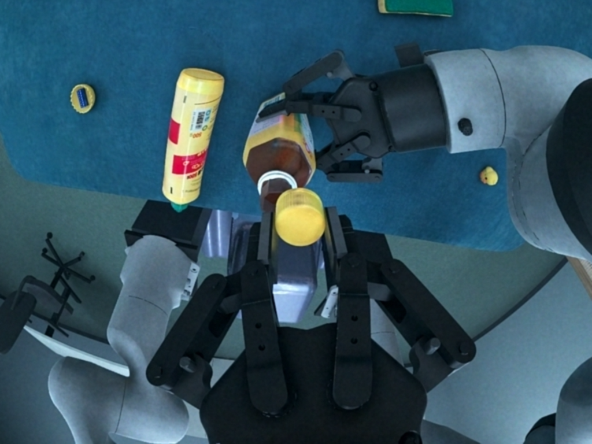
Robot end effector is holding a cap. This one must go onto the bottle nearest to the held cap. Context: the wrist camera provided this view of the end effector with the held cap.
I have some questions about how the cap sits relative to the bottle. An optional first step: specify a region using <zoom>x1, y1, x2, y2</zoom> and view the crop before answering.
<zoom>230, 140, 380, 290</zoom>
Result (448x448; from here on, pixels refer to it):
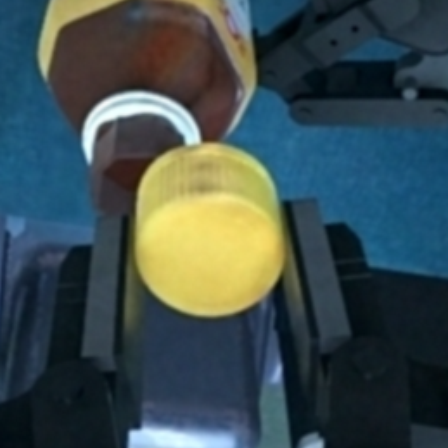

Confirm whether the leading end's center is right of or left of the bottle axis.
Right

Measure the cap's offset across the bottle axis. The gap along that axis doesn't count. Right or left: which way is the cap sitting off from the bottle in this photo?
right

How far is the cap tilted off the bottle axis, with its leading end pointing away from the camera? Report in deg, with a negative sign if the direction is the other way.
6

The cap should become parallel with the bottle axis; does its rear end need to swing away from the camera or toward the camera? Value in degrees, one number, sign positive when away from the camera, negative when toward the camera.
6

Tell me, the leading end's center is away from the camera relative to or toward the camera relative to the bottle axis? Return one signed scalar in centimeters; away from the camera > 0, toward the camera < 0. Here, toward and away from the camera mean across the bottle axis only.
-1.14

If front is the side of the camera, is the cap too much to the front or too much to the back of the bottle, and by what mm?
Too much to the front, 11.4 mm.
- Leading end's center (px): [205, 205]
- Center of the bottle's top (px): [138, 192]
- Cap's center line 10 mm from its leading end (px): [206, 232]
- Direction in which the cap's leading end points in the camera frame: [-0.02, -0.59, 0.81]

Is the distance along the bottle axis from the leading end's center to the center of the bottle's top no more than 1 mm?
No
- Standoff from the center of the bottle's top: 1.85 cm
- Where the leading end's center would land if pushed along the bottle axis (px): [202, 153]
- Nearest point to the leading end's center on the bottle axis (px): [135, 245]
